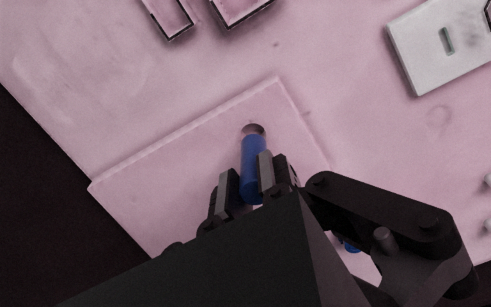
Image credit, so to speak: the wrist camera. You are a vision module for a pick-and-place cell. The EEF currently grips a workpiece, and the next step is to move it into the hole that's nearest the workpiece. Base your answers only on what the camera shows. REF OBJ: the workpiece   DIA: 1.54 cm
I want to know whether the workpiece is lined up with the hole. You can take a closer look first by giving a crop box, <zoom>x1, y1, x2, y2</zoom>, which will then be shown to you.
<zoom>190, 100, 300, 210</zoom>
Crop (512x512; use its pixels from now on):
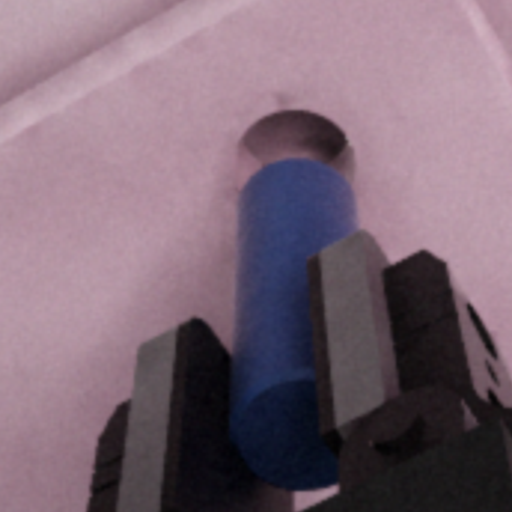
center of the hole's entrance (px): [294, 166]
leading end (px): [296, 210]
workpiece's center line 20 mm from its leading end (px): [299, 291]
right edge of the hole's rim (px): [355, 167]
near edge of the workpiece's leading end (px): [297, 155]
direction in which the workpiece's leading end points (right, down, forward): [0.00, -0.49, 0.87]
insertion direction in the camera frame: [0.02, -0.48, 0.88]
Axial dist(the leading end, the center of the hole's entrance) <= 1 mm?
no
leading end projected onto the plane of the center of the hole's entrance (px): [297, 154]
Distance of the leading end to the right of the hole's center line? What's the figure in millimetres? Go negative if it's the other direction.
0.4
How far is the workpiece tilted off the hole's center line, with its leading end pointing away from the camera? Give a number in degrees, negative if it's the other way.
-1
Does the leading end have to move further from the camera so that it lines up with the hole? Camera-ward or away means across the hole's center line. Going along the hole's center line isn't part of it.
yes
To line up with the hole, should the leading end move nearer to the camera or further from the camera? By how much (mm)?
1.8 mm further
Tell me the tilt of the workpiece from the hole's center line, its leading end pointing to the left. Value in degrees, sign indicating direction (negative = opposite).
1
